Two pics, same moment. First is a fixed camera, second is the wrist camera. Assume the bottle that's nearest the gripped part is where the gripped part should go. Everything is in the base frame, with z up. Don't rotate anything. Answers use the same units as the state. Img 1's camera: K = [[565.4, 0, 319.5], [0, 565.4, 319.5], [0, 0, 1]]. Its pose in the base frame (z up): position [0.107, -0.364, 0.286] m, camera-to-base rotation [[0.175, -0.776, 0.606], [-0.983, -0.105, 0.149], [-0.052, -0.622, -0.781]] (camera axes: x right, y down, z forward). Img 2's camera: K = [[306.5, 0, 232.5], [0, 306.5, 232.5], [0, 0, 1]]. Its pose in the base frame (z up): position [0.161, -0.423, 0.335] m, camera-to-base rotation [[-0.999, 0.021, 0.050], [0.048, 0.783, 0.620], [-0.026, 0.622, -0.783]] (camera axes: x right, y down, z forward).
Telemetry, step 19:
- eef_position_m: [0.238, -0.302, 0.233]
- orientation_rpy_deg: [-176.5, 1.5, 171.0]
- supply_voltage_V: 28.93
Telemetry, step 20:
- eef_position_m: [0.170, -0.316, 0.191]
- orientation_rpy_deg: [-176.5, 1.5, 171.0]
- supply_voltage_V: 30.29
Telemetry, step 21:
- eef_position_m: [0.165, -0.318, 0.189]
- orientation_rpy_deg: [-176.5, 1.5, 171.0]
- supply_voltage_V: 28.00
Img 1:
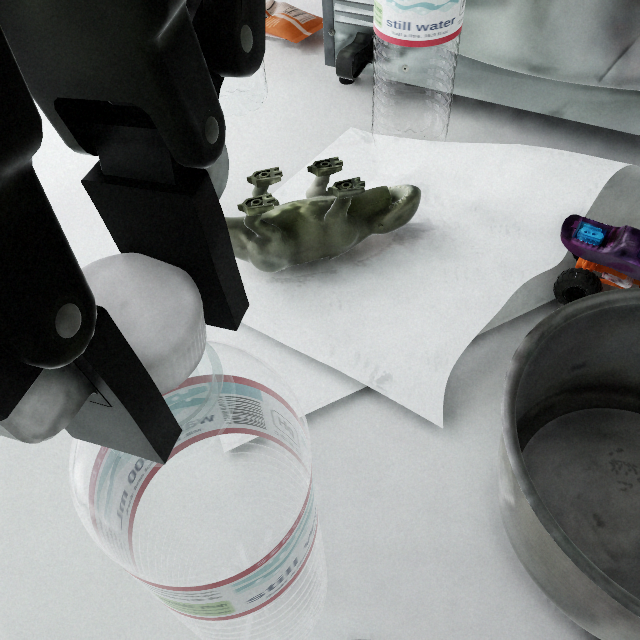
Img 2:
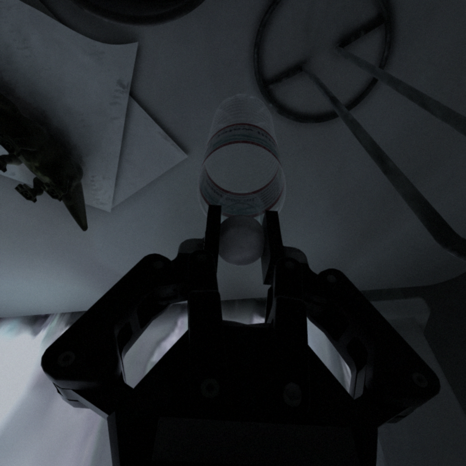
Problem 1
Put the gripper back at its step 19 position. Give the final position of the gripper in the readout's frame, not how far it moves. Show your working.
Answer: Now at [0.165, -0.318, 0.189]
Move by [0.073, 0.016, 0.044]
x: 0.165 + 0.073 = 0.238
y: -0.318 + 0.016 = -0.302
z: 0.189 + 0.044 = 0.233
So: [0.238, -0.302, 0.233]
